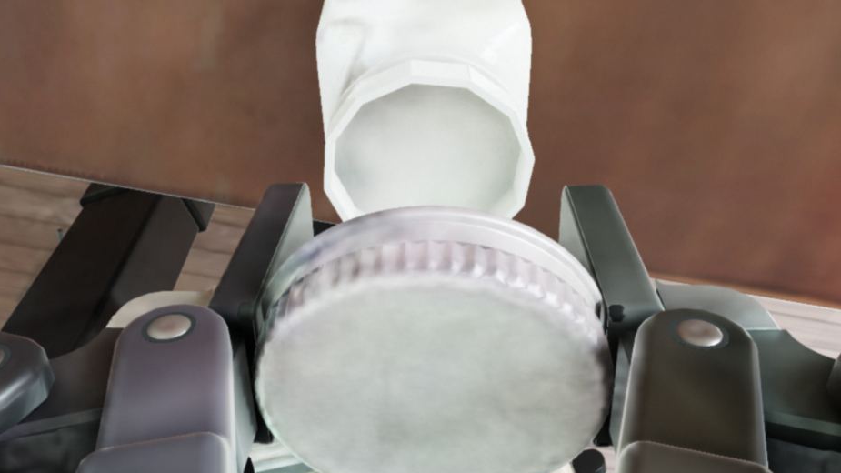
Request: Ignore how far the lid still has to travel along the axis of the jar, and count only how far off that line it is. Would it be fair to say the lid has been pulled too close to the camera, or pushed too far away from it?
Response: pulled
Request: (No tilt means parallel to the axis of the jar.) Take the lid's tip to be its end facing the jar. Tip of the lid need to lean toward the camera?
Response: No
